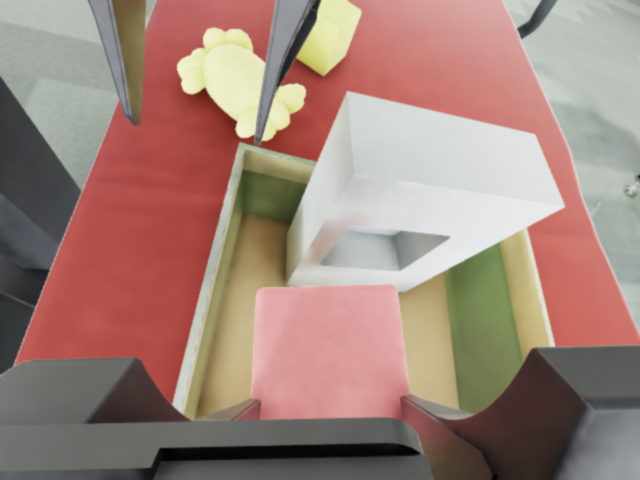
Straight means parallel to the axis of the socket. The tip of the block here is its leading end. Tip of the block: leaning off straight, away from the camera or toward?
Toward

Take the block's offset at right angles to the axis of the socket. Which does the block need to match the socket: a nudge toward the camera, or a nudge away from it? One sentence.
It needs a nudge away from the camera.

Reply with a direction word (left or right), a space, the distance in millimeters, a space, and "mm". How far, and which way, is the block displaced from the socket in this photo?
left 32.3 mm

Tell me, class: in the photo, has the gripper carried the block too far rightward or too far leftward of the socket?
It has carried it too far leftward.

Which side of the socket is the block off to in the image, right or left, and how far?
Left, 32.3 mm
